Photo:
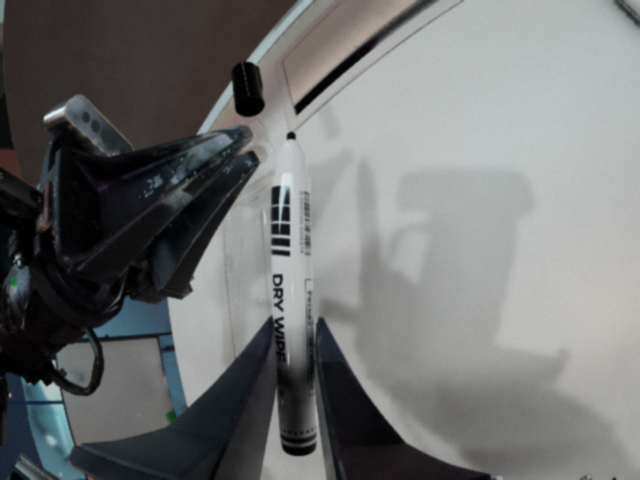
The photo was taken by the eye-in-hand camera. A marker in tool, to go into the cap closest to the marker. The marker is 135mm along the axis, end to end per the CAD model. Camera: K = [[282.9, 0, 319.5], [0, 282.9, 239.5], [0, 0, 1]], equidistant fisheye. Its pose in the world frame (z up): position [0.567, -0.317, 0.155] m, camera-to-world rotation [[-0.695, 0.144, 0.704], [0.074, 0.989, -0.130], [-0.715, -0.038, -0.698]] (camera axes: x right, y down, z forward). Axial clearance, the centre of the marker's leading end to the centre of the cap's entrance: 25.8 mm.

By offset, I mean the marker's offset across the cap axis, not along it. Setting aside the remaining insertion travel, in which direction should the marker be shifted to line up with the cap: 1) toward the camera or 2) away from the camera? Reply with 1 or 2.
2
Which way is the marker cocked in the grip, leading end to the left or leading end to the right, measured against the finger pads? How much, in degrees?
1.6 degrees left
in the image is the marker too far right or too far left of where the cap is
too far right
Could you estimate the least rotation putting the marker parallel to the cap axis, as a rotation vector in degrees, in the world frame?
[-3, -1, 15]
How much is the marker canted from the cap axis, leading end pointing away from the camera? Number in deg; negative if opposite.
-8.7
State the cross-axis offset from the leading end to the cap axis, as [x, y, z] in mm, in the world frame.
[13.6, 3.6, 9.2]
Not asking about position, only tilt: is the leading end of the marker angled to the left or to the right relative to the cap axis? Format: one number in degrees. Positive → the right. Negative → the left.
12.6
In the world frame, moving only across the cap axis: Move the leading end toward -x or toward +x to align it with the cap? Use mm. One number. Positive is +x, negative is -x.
13.6
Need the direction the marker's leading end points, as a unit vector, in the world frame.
[-0.01, -1.00, -0.05]
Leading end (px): [291, 131]
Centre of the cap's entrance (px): [250, 106]
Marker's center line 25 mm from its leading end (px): [290, 183]
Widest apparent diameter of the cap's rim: 27 px
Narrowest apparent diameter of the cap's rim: 19 px
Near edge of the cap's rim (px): [247, 97]
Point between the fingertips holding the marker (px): [295, 330]
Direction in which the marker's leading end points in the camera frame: [-0.03, -0.99, 0.16]
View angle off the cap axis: 43.2 degrees
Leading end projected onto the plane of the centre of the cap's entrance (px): [281, 93]
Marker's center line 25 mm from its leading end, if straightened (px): [304, 178]
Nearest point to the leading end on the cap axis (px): [256, 145]
